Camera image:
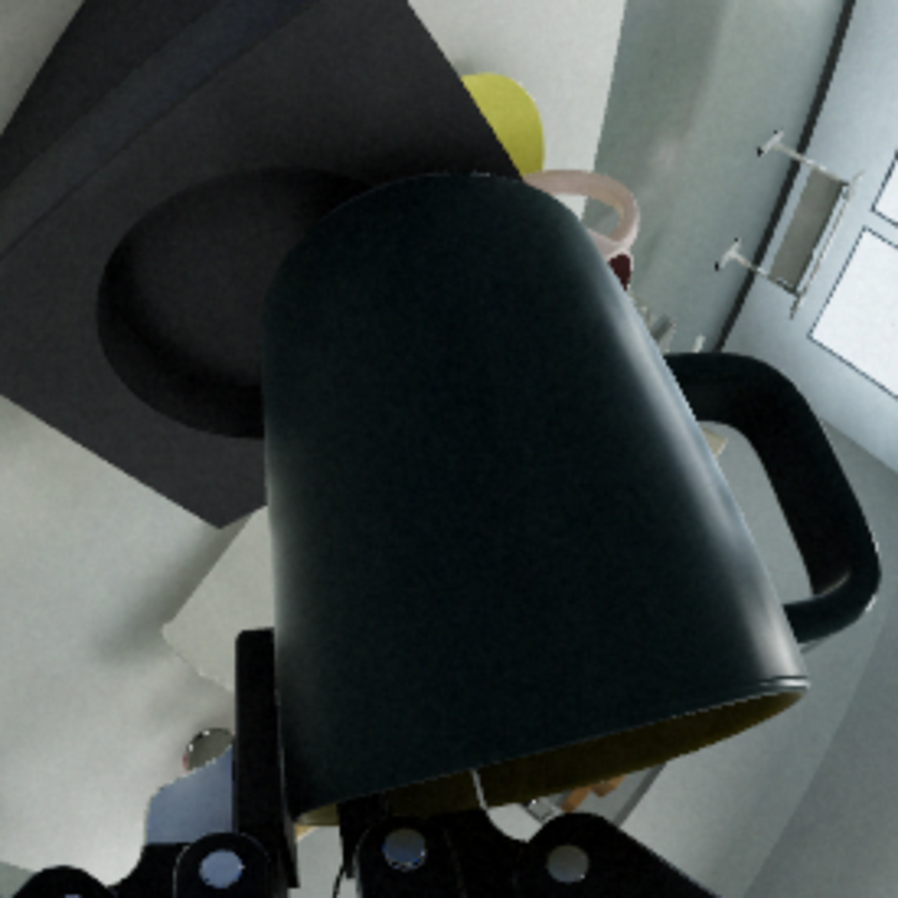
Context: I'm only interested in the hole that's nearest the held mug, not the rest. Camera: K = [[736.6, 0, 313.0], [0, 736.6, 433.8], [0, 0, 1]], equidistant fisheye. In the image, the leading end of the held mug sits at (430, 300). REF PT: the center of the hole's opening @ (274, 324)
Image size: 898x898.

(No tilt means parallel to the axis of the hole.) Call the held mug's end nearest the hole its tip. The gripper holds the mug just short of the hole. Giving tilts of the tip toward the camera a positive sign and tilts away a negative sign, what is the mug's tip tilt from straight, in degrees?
+5°
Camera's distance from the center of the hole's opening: 16.7 cm
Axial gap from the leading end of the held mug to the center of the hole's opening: 4.5 mm
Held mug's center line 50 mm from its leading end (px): (487, 498)
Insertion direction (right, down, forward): [-0.10, -0.76, 0.64]
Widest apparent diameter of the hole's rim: 354 px
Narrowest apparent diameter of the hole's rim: 270 px
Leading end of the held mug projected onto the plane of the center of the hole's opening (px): (426, 287)
